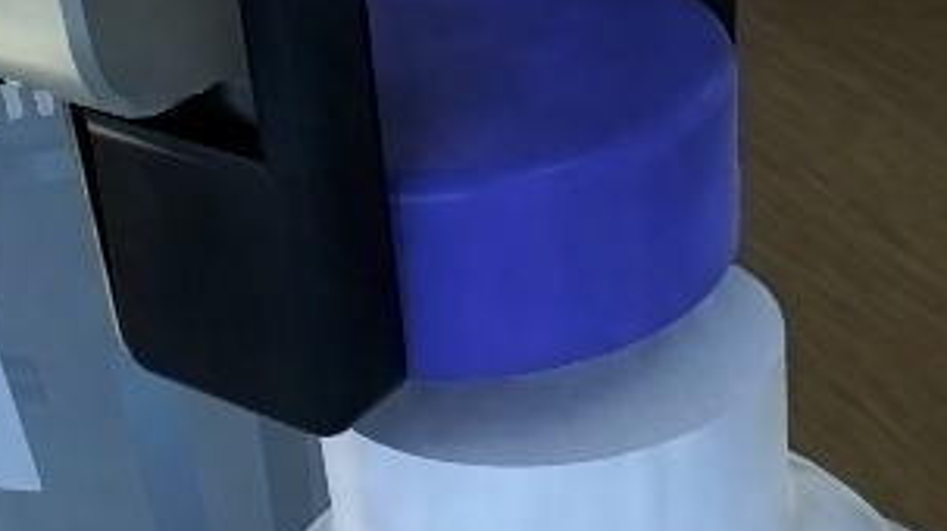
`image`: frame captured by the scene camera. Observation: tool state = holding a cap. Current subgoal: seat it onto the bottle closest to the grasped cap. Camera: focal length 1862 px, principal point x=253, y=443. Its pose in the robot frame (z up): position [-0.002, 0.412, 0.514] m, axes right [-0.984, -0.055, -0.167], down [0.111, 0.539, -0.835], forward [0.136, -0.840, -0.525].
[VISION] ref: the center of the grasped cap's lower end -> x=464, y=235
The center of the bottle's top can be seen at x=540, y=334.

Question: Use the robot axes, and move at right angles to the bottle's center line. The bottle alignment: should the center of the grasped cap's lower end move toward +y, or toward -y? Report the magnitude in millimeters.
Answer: +y, 3.8 mm
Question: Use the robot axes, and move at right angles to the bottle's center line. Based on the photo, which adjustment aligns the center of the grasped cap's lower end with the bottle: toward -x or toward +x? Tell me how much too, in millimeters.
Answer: -x, 4.8 mm
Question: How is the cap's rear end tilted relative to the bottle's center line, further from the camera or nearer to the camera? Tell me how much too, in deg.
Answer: nearer, 4°
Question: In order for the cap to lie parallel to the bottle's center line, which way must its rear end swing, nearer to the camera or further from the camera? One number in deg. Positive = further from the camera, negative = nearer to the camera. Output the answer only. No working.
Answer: 4
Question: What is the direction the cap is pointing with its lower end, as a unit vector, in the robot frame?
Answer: [0.05, -0.07, -1.00]
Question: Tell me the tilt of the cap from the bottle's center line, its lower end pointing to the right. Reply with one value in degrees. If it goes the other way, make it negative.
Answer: -3
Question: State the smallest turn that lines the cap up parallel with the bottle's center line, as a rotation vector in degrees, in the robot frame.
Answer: [4, 3, 0]
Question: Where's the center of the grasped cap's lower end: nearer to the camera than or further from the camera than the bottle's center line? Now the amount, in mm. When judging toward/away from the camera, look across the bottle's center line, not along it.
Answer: further, 3.8 mm
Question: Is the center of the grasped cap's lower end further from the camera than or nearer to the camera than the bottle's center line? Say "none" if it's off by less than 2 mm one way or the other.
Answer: further
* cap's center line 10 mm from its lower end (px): x=457, y=116
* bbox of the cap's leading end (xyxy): [202, 115, 738, 386]
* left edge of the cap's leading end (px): x=202, y=256
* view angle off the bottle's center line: 60°
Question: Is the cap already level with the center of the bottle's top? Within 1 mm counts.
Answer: no
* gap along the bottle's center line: 7.1 mm
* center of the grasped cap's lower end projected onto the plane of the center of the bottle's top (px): x=474, y=317
